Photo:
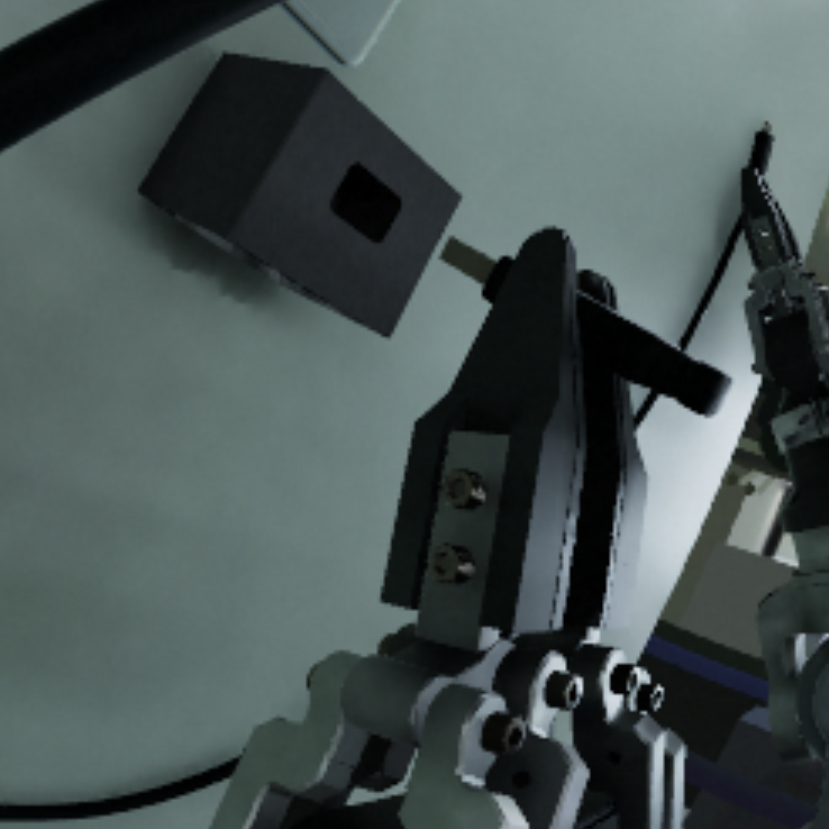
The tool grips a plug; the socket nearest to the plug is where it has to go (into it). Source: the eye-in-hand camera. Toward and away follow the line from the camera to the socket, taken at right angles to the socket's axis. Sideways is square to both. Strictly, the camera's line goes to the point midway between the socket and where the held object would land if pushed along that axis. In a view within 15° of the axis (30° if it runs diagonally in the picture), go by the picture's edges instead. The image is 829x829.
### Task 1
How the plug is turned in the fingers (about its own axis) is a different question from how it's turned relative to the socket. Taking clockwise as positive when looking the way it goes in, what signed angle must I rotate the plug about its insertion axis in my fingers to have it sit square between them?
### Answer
8°

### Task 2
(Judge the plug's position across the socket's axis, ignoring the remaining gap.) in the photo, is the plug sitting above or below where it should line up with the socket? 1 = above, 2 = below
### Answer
2

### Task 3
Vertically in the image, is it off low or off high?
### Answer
Low

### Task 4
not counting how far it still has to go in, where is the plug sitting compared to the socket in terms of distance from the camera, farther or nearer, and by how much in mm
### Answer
nearer, 3 mm

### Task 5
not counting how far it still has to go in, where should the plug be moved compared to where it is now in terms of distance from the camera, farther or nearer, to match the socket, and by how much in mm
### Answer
farther, 3 mm

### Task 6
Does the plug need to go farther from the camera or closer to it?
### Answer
Farther from the camera, by 3 mm.

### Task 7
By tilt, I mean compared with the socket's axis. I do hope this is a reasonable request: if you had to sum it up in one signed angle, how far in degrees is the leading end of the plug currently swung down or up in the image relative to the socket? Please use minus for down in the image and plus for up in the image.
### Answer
+9°

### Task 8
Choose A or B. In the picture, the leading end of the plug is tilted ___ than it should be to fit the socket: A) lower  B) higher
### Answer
B

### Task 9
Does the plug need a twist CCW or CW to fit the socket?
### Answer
It needs an 8° twist CW.

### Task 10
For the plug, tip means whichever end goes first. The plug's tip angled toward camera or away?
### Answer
away

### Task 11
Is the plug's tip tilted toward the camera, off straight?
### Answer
No.

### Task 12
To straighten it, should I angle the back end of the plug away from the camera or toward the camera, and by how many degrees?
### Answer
Away from the camera, 2 degrees
